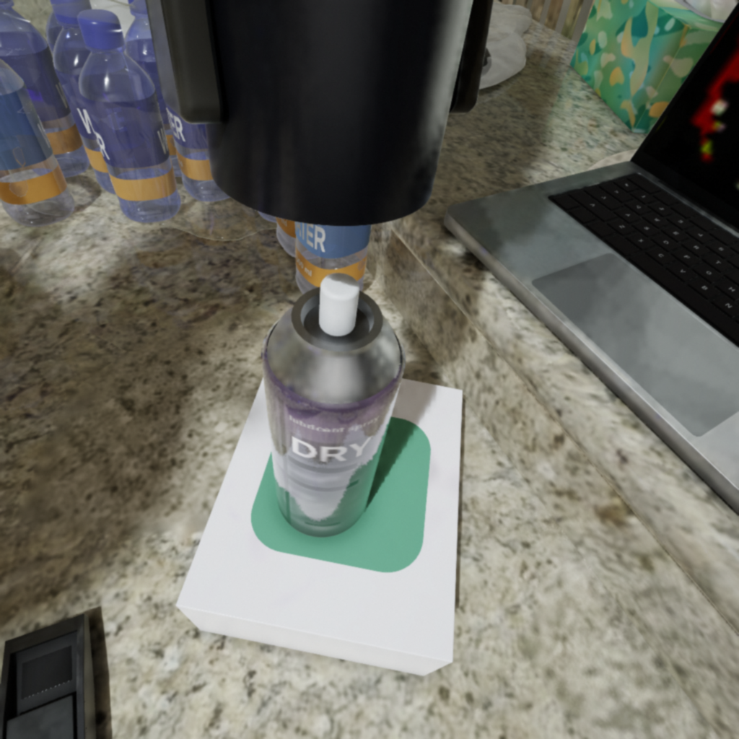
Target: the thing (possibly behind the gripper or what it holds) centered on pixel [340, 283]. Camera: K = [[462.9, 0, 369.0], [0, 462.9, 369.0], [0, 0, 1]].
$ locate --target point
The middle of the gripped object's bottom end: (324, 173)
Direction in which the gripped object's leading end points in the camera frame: [-0.12, 0.71, 0.70]
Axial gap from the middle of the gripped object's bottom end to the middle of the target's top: 36.5 mm
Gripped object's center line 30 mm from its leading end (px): (333, 15)

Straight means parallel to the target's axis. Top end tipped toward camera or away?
away

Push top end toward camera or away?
toward
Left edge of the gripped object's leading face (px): (213, 160)
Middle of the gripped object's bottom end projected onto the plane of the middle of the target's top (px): (320, 289)

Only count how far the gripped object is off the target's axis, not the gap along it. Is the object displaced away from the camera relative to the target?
No

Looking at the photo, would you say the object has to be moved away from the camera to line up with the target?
Yes
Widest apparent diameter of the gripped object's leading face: 221 px
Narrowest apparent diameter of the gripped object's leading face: 90 px

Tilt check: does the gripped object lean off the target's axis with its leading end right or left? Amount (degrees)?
Left, 1°
